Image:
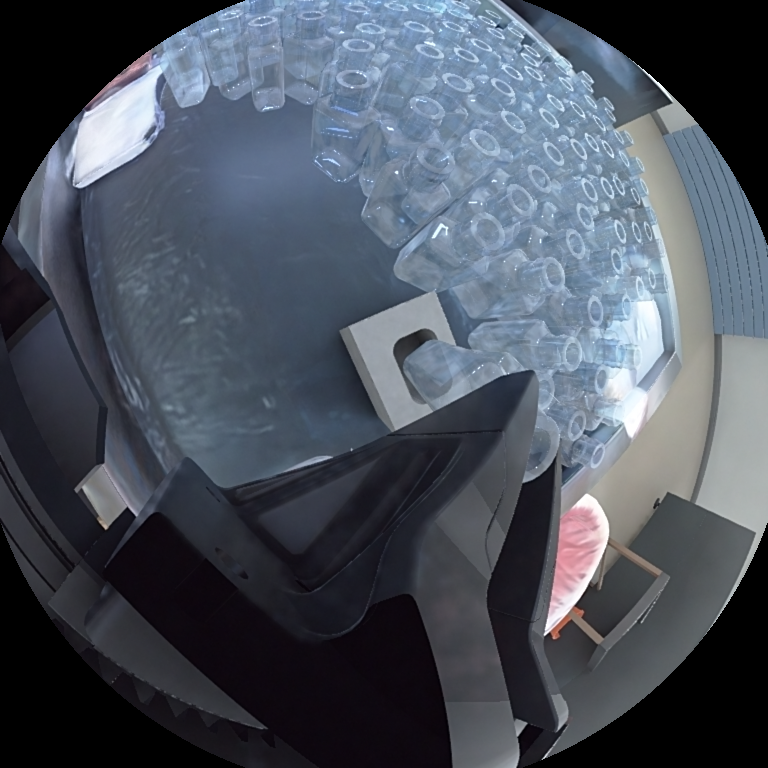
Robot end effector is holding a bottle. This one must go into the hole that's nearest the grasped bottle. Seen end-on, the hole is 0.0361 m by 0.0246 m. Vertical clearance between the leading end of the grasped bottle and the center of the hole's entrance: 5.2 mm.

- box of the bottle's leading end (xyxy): [402, 340, 466, 409]
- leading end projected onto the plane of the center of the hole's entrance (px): (431, 374)
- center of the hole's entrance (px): (424, 366)
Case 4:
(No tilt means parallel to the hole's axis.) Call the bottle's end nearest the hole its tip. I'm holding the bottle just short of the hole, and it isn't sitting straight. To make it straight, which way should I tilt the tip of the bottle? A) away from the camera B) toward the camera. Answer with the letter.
B
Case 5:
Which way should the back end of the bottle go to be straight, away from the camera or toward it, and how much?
Away from the camera, 6 degrees.
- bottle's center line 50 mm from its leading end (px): (479, 409)
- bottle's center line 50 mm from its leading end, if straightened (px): (497, 394)
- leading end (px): (436, 376)
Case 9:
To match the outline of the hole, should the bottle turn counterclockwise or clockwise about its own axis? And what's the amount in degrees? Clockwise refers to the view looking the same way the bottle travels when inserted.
clockwise, 15 deg
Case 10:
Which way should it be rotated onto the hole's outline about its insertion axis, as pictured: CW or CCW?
CW
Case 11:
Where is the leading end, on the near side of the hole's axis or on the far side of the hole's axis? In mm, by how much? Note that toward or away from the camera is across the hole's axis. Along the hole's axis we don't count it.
far side, 5 mm
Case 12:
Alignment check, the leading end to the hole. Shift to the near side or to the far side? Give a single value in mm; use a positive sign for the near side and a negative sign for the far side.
5
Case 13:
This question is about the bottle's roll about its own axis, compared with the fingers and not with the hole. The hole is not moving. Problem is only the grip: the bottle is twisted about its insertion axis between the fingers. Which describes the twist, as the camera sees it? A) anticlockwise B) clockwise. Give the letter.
A
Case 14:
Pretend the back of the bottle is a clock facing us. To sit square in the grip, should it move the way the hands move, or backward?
It should move the way the hands move, 4°.
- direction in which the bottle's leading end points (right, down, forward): [-0.11, -0.24, 0.96]
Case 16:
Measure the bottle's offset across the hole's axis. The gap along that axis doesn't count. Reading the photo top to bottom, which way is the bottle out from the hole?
Toward the bottom
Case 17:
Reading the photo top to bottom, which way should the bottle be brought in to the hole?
Toward the top
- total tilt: 9 deg
